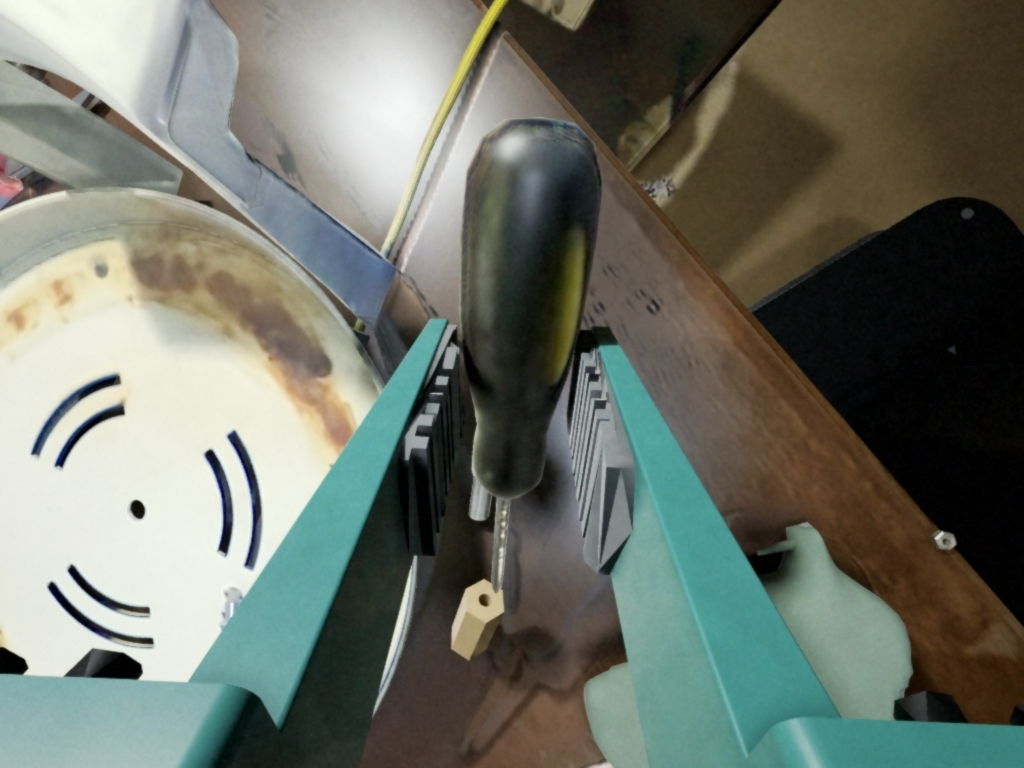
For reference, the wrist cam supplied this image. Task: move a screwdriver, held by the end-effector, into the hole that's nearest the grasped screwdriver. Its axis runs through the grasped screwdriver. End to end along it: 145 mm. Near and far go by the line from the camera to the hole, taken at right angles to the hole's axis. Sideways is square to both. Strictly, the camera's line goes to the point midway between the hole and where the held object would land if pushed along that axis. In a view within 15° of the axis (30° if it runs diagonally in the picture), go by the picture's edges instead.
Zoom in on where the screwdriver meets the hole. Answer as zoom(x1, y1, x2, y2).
zoom(450, 510, 580, 640)
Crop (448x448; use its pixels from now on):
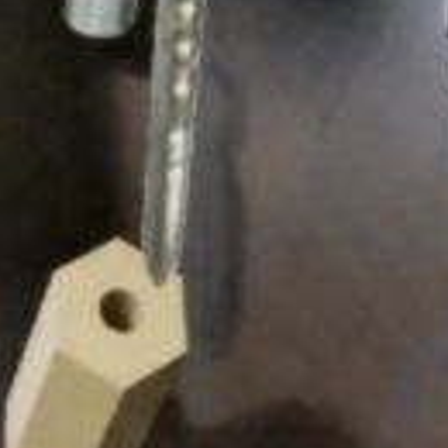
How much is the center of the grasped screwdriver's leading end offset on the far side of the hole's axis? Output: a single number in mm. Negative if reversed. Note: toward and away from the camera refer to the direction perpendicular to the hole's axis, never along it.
-2
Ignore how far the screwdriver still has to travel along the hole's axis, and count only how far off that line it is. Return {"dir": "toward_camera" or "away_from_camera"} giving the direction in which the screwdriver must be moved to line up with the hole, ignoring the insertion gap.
{"dir": "away_from_camera"}
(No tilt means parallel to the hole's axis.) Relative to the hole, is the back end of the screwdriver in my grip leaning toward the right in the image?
No
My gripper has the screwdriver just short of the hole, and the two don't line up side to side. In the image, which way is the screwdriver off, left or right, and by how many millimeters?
Right, 3 mm
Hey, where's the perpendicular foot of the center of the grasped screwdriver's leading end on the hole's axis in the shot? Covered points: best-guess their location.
(142, 258)
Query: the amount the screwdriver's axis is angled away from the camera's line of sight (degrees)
30.6
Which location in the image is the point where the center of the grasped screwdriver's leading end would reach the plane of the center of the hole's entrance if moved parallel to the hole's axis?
(135, 335)
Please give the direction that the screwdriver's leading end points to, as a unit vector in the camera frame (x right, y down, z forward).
[-0.08, 0.84, 0.54]
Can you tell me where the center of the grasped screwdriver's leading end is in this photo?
(158, 283)
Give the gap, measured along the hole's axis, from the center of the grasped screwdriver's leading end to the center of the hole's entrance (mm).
11
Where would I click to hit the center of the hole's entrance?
(120, 310)
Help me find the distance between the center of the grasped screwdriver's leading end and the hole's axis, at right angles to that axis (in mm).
3
